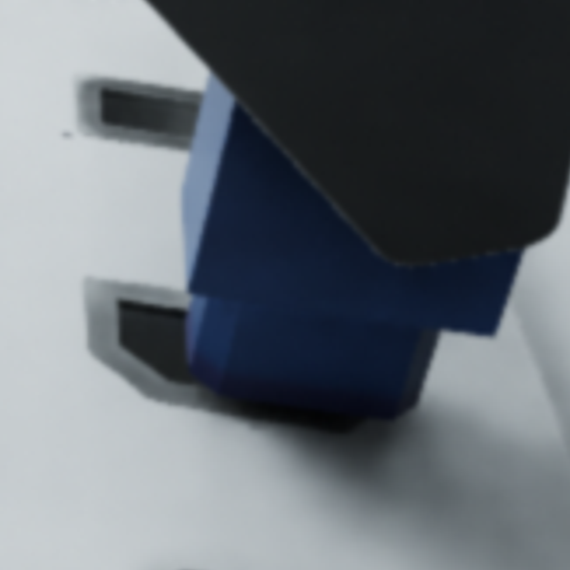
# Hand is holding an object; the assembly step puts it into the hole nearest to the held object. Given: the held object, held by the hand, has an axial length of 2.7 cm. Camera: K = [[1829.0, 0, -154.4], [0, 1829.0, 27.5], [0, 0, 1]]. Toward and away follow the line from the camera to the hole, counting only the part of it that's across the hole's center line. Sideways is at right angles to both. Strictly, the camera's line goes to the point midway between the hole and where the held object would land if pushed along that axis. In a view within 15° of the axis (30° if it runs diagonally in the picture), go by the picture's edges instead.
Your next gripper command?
Swing the object's rear end 4 degrees away from the viewer, pivoting on its lower end. Shift the object 4.7 mm to the left and 2.1 mm away from the viewer. Then slide it straight in.
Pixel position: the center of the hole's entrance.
x=238, y=354
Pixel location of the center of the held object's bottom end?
x=299, y=372
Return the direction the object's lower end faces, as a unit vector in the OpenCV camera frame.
[-0.09, 0.86, 0.51]
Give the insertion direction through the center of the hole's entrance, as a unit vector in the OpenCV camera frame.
[-0.13, 0.89, 0.44]
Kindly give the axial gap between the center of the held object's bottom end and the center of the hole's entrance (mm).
1.5 mm
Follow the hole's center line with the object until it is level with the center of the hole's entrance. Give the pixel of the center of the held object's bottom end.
x=294, y=388
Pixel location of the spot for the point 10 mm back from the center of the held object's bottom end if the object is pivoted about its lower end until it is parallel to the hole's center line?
x=332, y=261
